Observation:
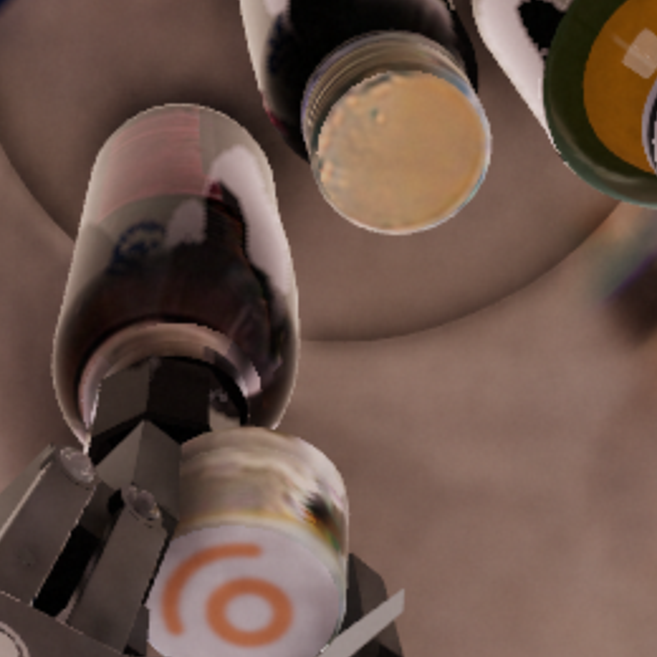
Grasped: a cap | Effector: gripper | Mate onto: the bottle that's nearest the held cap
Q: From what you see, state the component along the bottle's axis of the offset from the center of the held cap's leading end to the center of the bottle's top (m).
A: 0.0125 m
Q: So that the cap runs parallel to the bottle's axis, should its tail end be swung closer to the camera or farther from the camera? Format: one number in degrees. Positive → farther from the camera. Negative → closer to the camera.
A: 1
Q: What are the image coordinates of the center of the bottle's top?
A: (159, 478)
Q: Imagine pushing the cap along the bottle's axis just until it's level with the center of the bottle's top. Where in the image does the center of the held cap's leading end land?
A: (244, 465)
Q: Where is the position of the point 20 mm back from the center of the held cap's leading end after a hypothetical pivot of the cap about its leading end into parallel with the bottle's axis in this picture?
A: (247, 602)
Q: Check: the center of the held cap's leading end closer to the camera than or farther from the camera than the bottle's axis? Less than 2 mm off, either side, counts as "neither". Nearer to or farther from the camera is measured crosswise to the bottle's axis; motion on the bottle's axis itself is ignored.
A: Closer
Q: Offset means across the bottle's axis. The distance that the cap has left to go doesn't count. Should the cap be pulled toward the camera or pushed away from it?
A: pushed
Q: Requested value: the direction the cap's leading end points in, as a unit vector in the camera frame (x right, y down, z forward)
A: [0.00, -0.46, 0.89]
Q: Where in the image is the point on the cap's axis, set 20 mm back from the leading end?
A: (238, 600)
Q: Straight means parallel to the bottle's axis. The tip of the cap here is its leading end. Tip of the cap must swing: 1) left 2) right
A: 1
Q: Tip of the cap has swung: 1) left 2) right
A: 2
